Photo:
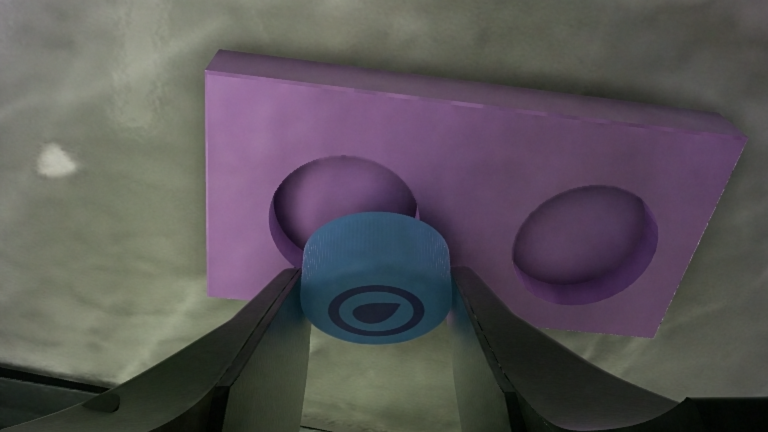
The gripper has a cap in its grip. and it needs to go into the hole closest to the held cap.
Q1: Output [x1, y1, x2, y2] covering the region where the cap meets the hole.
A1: [130, 42, 520, 432]
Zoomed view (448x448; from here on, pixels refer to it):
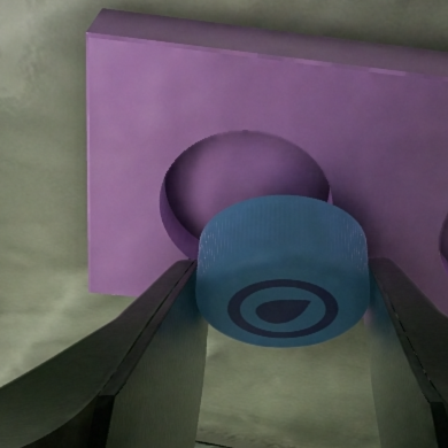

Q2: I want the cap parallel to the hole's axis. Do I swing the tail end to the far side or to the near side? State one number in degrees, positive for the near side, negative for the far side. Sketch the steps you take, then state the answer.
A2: If it were straight, the cap would be seen about 35° from end-on
It's seen about 54° from end-on
Its tail end leans 54 - 35 = 19° to the far side, so its leading end points to the near side
=> 19

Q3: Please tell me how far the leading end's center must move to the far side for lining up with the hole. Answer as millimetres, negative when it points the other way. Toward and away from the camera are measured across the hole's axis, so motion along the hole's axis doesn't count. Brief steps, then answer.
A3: Leading end at (283, 249), hole at (246, 208)
Gap along the axis ≈ 7.2 mm
Pushed straight in, it lands at (282, 229)
Its miss has a component of 19.8 px to the far side
Scale that way ≈ 4.11 px/mm
Offset = 19.8 / 4.11 = 4.8 mm
=> -4.8

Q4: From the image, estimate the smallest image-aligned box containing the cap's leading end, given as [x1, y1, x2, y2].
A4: [199, 195, 366, 294]

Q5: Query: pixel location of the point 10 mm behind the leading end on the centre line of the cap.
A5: (283, 291)

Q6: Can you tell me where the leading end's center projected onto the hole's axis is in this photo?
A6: (244, 227)
